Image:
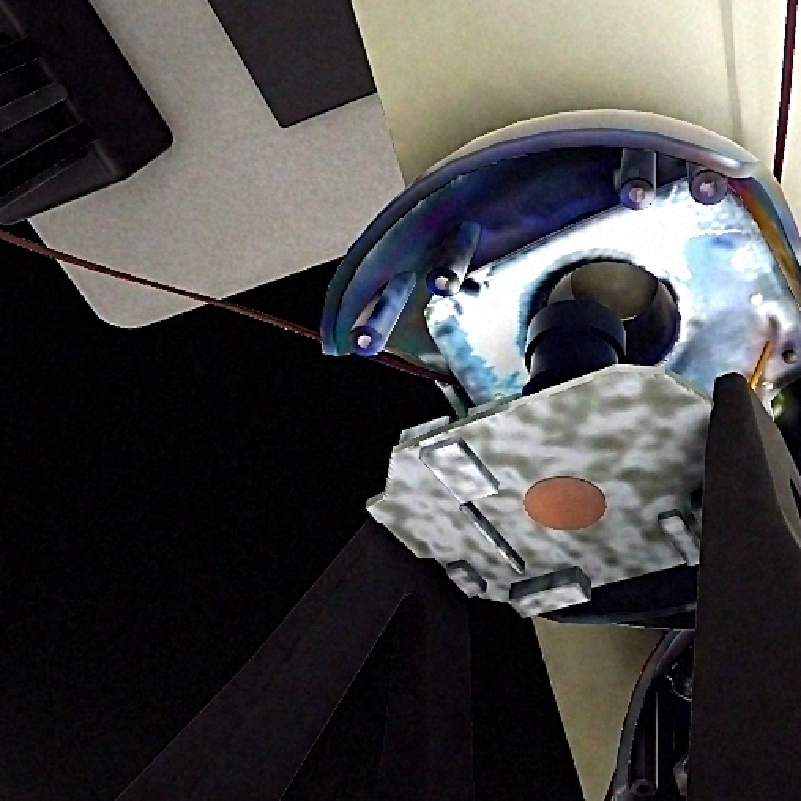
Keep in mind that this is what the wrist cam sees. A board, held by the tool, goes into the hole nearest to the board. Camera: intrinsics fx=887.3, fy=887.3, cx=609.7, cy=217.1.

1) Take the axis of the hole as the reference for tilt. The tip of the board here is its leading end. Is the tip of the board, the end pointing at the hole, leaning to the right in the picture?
No

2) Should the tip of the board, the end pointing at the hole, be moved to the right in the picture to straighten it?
Yes

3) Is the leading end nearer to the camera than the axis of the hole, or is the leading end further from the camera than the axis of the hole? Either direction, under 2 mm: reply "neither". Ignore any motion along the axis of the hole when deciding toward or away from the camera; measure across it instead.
neither

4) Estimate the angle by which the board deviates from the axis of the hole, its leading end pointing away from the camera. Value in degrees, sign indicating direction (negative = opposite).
-10

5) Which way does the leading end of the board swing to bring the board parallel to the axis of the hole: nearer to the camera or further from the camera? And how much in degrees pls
further, 10 degrees
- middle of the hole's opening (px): (610, 324)
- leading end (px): (577, 334)
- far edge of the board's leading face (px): (573, 369)
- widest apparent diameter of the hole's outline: 140 px
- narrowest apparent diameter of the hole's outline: 119 px
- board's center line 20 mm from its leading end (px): (570, 427)
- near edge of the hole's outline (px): (618, 262)
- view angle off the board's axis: 43 degrees
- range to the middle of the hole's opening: 15.2 cm
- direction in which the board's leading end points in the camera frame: [0.02, -0.57, 0.82]
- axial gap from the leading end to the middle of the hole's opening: 5.2 mm
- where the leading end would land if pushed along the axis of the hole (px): (579, 317)
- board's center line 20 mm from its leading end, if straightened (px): (566, 409)
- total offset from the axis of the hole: 5.4 mm
